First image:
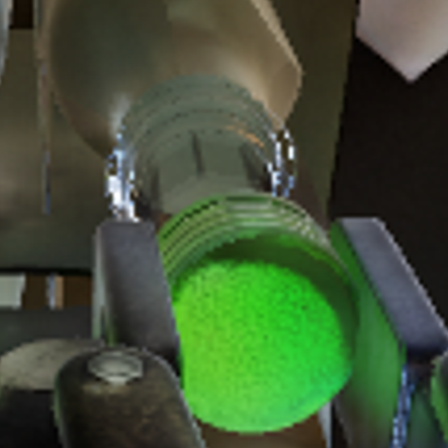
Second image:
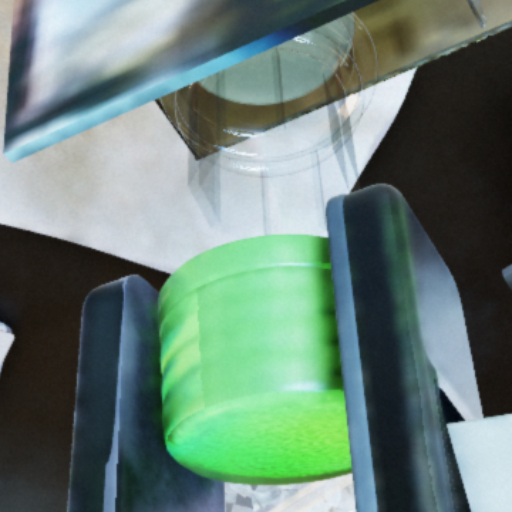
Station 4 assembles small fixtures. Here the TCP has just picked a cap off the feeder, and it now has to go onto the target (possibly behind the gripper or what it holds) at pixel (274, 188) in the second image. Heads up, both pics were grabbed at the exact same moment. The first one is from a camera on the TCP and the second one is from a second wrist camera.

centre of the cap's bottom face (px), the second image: (274, 296)
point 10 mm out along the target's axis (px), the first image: (221, 273)
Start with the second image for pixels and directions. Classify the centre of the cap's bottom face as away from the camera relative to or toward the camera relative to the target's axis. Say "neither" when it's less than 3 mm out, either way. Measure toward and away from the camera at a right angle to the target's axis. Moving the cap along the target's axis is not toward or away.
neither
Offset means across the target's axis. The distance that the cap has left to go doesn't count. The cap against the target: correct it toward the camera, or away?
toward the camera
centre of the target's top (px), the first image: (214, 237)
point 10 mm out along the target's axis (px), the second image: (278, 250)
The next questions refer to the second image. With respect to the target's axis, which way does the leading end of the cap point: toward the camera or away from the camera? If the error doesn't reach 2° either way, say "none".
toward
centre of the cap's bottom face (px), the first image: (237, 285)
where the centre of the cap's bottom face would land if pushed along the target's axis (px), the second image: (267, 198)
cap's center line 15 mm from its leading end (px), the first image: (257, 330)
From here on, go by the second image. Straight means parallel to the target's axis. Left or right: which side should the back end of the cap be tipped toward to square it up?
Left
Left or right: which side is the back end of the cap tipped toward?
Right
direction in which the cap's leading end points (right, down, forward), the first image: [-0.01, -0.32, 0.95]
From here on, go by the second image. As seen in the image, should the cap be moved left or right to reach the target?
Right
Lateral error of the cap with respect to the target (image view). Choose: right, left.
Left
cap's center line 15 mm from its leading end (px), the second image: (286, 422)
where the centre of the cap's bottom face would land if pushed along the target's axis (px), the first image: (225, 230)
